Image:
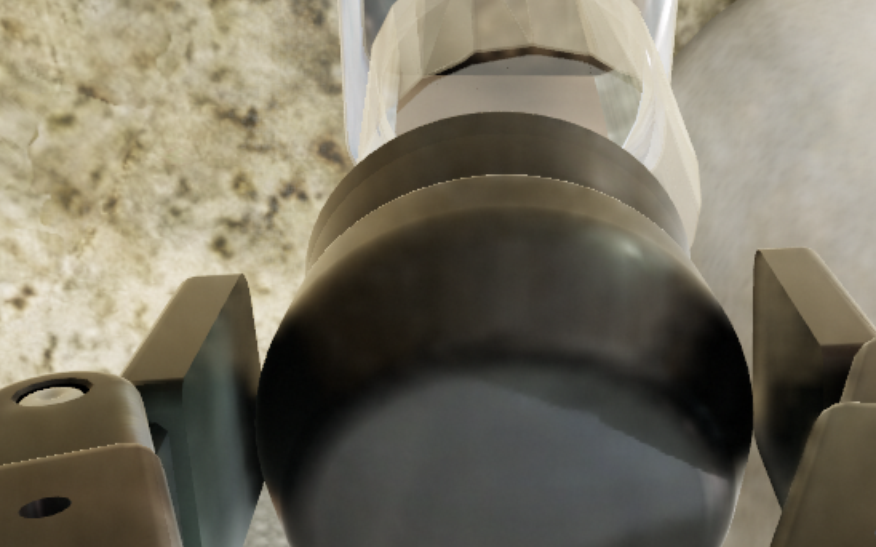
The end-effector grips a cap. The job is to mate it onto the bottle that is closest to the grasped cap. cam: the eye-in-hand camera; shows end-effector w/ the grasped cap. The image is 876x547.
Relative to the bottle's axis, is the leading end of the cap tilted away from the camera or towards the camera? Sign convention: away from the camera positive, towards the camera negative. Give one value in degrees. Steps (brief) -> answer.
If it were straight, the cap would be seen about 32° from end-on
It's seen about 34° from end-on
Its back end leans 34 - 32 = 2° away from the camera, so its leading end points towards the camera
=> -2
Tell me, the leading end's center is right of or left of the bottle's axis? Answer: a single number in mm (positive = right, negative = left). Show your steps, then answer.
Leading end at [499, 284], bottle at [528, 218]
Gap along the axis ≈ 5.5 mm
Pushed straight on, it lands at [498, 261]
Its miss has a component of 34.3 px left
Scale that way ≈ 7.91 px/mm
Offset = 34.3 / 7.91 = 4.3 mm
=> -4.3
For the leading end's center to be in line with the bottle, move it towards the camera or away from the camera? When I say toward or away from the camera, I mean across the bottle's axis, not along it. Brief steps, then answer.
Leading end at [499, 284], bottle at [528, 218]
Gap along the axis ≈ 5.5 mm
Pushed straight on, it lands at [498, 261]
Its miss has a component of 40.8 px away from the camera
Scale that way ≈ 6.87 px/mm
Offset = 40.8 / 6.87 = 5.9 mm
=> towards
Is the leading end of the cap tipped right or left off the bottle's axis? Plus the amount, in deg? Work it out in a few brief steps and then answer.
Leading end at [499, 284]
30 mm back along its center line: [507, 442]
If it were straight, that would be at [509, 434]
The difference has a component of 2.8 px left
At about 9.54 px/mm, that's 2.8 / 9.54 = 0.3 mm
Its back end leans asin(0.3 / 30) = 1° that way, so its leading end points right
=> right, 1°
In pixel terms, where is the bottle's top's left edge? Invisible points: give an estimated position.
[356, 232]
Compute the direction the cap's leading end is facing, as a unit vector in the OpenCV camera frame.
[-0.06, -0.57, 0.82]
